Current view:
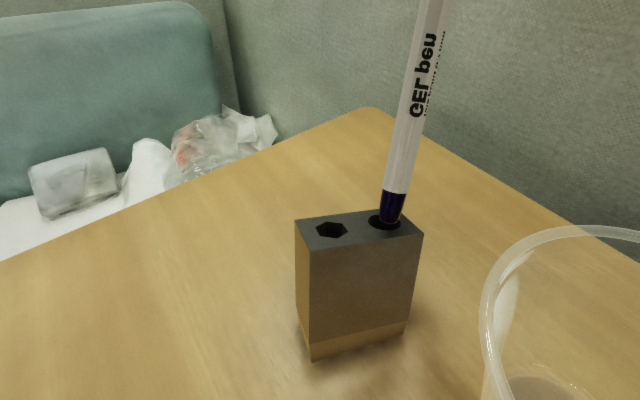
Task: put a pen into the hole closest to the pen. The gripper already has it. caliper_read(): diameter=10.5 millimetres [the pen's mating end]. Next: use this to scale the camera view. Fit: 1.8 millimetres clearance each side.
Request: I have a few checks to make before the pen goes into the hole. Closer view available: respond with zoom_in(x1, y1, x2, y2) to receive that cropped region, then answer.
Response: zoom_in(320, 120, 450, 250)
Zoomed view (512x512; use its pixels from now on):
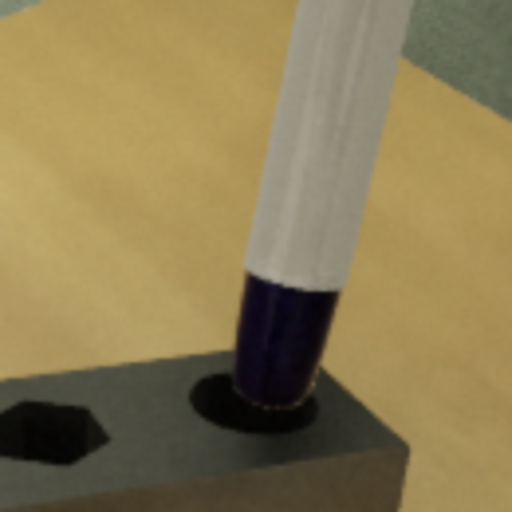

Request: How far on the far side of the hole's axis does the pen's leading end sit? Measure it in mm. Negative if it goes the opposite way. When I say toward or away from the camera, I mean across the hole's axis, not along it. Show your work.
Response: Leading end at (266, 402), hole at (253, 401)
Gap along the axis ≈ 2.4 mm
Pushed straight in, it lands at (263, 421)
Its miss has a component of 18.6 px toward the camera
Scale that way ≈ 4.53 px/mm
Offset = 18.6 / 4.53 = 4.1 mm
Answer: -4.1

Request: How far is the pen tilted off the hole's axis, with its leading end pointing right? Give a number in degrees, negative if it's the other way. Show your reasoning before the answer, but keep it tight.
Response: Leading end at (266, 402)
30 mm back along its center line: (329, 124)
If it were straight, that would be at (300, 129)
The difference has a component of 28.4 px right
At about 10.6 px/mm, that's 28.4 / 10.6 = 2.7 mm
Its rear end leans asin(2.7 / 30) = 5° that way, so its leading end points left
Answer: -5

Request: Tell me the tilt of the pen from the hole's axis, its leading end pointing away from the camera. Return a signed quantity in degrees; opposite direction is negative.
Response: -7
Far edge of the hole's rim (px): (257, 372)
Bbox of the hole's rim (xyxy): [188, 371, 319, 435]
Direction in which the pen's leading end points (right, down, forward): [-0.14, 0.93, 0.34]
